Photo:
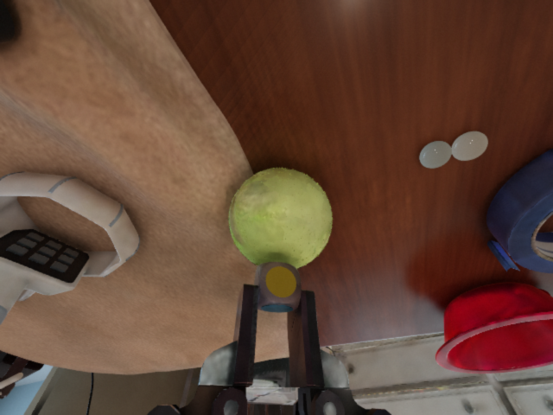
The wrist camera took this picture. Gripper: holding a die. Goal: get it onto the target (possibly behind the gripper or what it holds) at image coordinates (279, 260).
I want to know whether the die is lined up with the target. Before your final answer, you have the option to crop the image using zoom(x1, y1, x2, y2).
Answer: zoom(220, 220, 330, 330)
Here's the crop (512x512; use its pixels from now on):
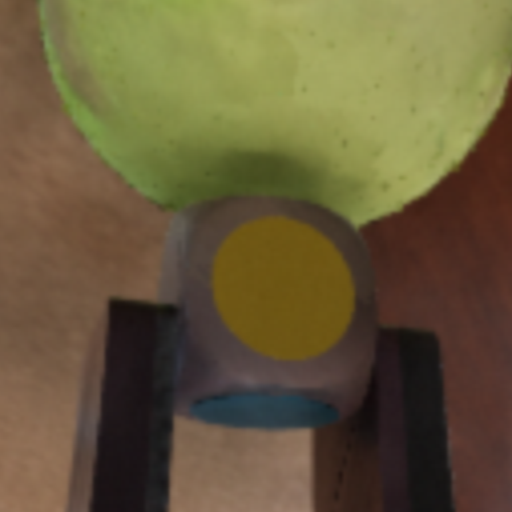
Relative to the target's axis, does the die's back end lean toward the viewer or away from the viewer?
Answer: Away
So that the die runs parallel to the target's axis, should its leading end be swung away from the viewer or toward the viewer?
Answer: Away
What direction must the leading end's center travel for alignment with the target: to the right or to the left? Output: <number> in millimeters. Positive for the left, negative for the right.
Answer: -1.8
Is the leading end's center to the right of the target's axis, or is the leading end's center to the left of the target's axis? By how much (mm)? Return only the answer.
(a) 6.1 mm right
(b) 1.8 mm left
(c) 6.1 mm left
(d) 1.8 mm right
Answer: b
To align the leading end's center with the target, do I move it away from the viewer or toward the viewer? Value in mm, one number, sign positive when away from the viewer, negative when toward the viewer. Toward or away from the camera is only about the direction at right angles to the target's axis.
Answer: 2.7
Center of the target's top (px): x=276, y=187
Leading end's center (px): x=259, y=225
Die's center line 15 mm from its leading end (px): x=256, y=365
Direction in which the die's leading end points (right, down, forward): [0.02, -0.82, 0.57]
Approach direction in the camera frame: [0.02, -0.65, 0.76]
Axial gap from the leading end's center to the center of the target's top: 7.5 mm
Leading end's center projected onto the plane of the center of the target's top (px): x=260, y=171
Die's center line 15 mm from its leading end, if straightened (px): x=256, y=350
